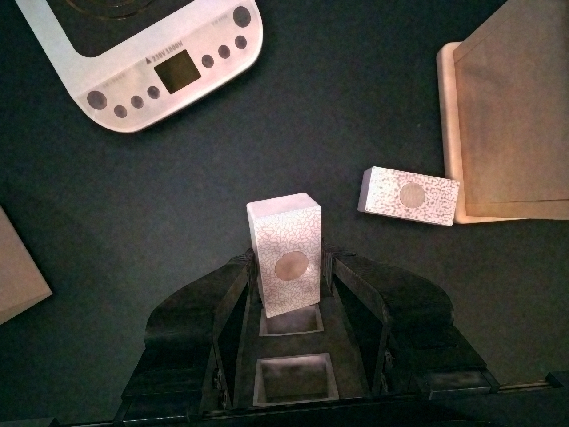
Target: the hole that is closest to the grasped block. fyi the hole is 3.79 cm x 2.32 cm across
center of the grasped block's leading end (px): (288, 298)
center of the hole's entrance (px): (290, 319)
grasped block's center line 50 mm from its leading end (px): (284, 235)
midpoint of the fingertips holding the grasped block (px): (287, 249)
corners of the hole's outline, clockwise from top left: (264, 309), (315, 305), (320, 330), (262, 335)
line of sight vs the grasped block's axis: 43.1 deg
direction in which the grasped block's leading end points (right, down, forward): [0.06, 0.89, 0.46]
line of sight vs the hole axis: 46.0 deg
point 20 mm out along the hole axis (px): (288, 295)
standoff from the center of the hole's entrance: 16.8 mm
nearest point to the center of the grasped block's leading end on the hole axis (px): (288, 299)
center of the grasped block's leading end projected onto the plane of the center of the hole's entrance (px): (290, 318)

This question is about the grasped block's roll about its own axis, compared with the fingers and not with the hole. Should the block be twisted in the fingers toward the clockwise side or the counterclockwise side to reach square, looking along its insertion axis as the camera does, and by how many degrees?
the clockwise side, 15.4 degrees

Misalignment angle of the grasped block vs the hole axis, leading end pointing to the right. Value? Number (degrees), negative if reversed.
-0.9

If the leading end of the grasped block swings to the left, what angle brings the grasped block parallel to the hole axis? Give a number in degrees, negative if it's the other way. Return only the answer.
-0.9

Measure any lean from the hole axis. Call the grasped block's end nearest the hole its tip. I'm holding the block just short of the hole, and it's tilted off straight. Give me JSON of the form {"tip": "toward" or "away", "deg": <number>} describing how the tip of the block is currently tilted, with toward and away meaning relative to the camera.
{"tip": "away", "deg": 7.1}

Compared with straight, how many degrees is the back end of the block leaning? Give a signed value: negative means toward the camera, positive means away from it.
-7.1°

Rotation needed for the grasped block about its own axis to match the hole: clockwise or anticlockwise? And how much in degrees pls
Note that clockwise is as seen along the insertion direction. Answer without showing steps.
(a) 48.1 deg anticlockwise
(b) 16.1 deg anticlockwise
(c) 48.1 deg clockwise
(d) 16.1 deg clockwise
d

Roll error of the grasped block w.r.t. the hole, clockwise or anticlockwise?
anticlockwise

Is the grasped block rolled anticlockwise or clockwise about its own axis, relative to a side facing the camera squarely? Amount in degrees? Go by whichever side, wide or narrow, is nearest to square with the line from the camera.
anticlockwise, 15.6 deg
